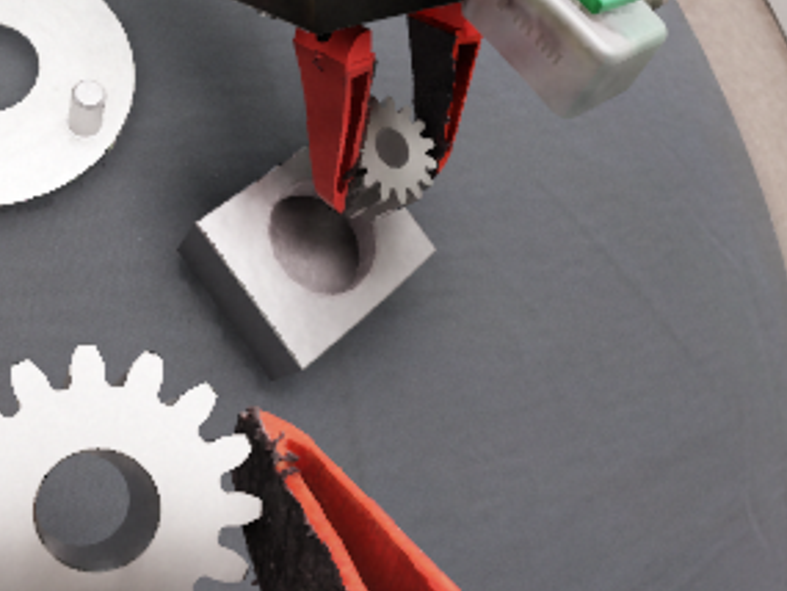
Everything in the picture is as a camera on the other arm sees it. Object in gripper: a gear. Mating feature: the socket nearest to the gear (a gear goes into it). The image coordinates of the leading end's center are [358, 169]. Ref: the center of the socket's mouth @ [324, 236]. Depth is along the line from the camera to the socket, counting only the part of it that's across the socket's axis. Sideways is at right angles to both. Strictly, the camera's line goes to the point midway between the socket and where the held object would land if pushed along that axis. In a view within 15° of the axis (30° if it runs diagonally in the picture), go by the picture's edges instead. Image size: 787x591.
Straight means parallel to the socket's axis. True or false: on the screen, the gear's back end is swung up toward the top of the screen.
False

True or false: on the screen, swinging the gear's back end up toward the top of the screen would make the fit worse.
False

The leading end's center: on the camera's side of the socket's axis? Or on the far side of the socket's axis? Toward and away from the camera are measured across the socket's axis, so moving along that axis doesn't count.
far side
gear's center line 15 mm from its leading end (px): [378, 157]
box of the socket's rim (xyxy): [268, 180, 376, 295]
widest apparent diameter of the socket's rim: 119 px
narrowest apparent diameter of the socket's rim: 101 px
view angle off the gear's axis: 37 degrees
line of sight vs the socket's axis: 31 degrees
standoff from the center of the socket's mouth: 10.2 mm
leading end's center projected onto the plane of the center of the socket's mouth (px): [348, 180]
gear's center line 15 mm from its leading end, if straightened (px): [375, 153]
